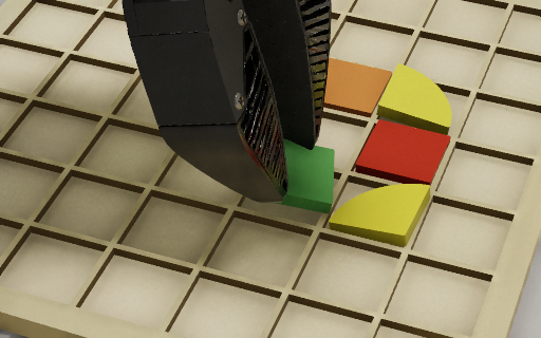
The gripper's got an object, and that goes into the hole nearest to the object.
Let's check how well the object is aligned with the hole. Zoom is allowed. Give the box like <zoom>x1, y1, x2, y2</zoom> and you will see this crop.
<zoom>220, 100, 430, 310</zoom>
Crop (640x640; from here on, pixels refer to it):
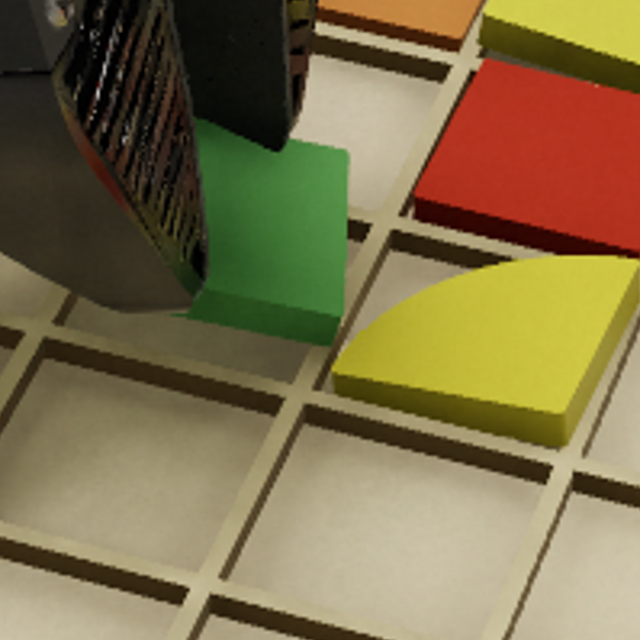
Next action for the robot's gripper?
Tilt the object's back end 13 deg left and 3 deg away from the camera, pivoting on its leading end. Twist it 17 deg clockwise, as seen from its back end. Then slide it straight in.
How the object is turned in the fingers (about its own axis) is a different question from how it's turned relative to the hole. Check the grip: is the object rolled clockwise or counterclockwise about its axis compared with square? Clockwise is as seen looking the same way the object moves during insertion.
counterclockwise
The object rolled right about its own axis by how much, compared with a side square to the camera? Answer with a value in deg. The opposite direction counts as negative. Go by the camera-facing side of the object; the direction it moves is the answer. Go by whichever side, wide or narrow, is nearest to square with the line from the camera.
10
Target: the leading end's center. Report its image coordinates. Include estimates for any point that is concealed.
(218, 238)
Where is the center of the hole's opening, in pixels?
(214, 273)
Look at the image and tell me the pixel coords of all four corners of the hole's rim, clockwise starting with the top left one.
(139, 167), (375, 223), (293, 385), (48, 324)
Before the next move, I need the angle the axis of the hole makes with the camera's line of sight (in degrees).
49
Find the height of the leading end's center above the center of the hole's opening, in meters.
0.0054
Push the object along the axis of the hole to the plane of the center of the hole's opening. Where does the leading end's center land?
(218, 276)
